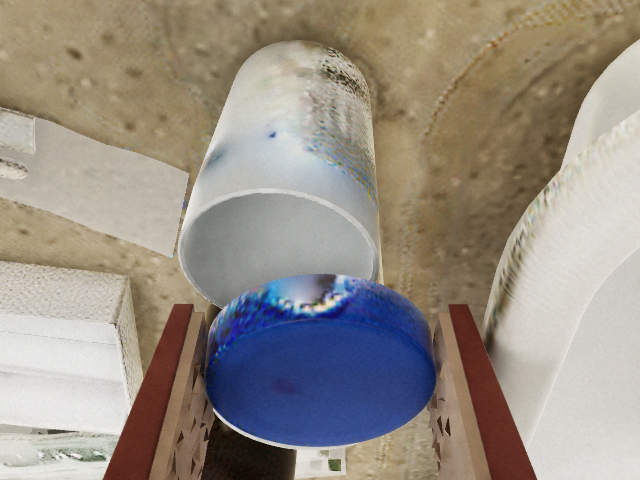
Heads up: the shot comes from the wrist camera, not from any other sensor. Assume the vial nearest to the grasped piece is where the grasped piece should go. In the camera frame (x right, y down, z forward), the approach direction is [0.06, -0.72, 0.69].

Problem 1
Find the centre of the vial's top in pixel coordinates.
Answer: [277, 265]
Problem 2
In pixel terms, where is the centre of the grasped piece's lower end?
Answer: [319, 346]
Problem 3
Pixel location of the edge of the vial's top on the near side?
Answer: [283, 189]
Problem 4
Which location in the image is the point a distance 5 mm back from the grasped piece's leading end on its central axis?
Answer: [320, 369]
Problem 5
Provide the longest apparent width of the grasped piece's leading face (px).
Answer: 224
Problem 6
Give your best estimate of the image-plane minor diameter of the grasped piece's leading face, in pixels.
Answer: 134
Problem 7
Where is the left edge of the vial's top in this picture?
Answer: [176, 254]
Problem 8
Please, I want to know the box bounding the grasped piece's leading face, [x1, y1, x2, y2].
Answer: [207, 272, 431, 406]
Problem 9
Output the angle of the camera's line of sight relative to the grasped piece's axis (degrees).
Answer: 54
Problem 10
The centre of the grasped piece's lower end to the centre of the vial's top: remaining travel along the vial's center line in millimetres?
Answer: 10 mm
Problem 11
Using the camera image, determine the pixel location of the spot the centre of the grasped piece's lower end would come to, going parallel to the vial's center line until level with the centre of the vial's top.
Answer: [323, 304]
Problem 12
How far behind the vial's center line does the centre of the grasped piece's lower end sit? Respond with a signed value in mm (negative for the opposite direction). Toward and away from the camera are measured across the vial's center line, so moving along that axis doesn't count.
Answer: +10
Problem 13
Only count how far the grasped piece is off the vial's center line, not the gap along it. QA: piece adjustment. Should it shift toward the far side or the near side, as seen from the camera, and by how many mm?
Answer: Near side, 10 mm
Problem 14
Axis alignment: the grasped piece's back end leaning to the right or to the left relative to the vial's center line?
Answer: Right
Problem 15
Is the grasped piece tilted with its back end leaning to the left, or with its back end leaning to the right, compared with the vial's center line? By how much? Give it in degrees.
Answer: 5° right
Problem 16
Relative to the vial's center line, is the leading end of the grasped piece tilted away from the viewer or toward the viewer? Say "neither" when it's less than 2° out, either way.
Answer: neither
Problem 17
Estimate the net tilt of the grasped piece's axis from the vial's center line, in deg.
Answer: 5
